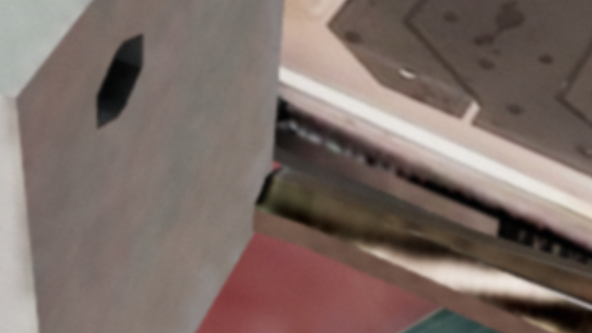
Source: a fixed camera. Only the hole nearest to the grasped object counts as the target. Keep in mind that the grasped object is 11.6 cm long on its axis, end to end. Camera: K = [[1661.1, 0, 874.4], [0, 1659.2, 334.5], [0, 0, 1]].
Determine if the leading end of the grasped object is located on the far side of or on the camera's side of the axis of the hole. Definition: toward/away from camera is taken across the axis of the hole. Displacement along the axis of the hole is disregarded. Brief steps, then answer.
Leading end at x=263, y=196, hole at x=120, y=80
Gap along the axis ≈ 13.4 mm
Pushed straight in, it lands at x=88, y=134
Its miss has a component of 10.9 px towards the camera
Scale that way ≈ 4.47 px/mm
Offset = 10.9 / 4.47 = 2.4 mm
So: camera's side

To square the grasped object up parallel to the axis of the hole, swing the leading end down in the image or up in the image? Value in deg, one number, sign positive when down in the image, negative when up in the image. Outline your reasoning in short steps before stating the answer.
Leading end at x=263, y=196
20 mm back along its center line: x=516, y=284
If it were straight, that would be at x=515, y=286
The difference has a component of 2.1 px up in the image
At about 12.82 px/mm, that's 2.1 / 12.82 = 0.2 mm
Its rear end leans asin(0.2 / 20) = 1° that way, so its leading end points down in the image
So: -1

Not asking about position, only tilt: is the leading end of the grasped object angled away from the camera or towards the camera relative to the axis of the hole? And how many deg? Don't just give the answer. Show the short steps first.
If it were straight, the grasped object would be seen about 77° from end-on
It's seen about 78° from end-on
Its rear end leans 78 - 77 = 1° away from the camera, so its leading end points towards the camera
So: 1 degree towards

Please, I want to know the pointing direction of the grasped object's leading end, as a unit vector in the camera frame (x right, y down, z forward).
[-0.93, -0.33, -0.15]
